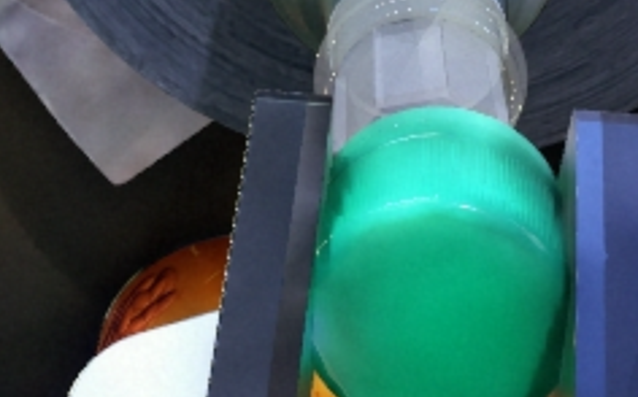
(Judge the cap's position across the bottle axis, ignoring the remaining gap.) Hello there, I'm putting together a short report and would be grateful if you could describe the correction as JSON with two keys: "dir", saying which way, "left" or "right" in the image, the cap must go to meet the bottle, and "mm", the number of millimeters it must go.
{"dir": "left", "mm": 0.7}
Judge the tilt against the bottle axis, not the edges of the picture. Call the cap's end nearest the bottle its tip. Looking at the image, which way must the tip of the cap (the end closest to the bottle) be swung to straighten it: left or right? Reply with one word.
left
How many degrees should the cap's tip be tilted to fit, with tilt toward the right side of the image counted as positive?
-3°
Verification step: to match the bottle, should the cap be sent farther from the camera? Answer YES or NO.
YES
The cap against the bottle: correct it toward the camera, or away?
away
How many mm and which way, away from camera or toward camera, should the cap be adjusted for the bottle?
2.1 mm away from the camera.
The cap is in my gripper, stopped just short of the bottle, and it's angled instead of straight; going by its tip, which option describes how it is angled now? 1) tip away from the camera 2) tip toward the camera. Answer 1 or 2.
1
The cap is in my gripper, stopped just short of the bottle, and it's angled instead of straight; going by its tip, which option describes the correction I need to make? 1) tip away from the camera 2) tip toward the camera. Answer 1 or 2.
2
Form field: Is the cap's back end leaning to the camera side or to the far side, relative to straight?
The back end leans 6° to the camera side.
